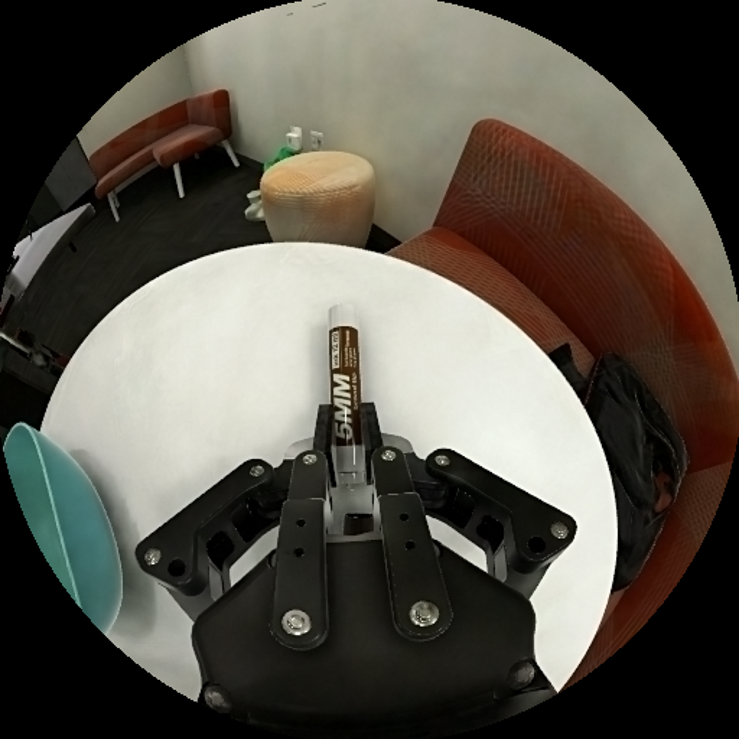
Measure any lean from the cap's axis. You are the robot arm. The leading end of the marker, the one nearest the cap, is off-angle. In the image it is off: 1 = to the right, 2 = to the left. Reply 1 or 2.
1
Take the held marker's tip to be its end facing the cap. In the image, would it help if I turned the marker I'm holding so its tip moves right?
No
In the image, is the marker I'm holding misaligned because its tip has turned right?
Yes
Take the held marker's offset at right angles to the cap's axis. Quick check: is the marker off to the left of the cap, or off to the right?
It's off to the left.
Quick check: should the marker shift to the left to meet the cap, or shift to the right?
It should shift to the right.
